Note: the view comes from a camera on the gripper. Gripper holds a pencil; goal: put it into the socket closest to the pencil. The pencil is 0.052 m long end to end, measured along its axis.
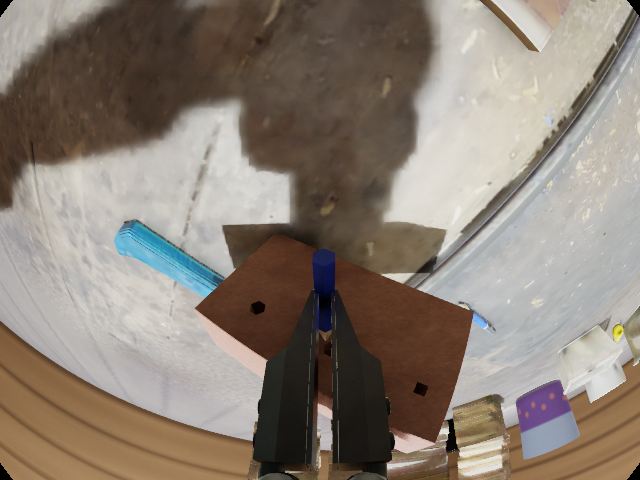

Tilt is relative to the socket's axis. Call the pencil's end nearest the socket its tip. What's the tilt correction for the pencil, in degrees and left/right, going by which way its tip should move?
2° left

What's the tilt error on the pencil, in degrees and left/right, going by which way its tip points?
2° right

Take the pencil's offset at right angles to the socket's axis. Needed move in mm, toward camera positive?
1.7 mm

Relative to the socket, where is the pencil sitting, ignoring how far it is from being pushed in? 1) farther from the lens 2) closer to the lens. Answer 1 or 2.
1

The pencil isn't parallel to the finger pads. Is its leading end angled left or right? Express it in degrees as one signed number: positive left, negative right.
0
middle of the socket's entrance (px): [332, 349]
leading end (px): [325, 339]
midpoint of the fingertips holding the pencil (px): [325, 290]
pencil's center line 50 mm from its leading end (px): [323, 261]
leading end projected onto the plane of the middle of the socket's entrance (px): [325, 345]
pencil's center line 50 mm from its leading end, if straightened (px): [328, 263]
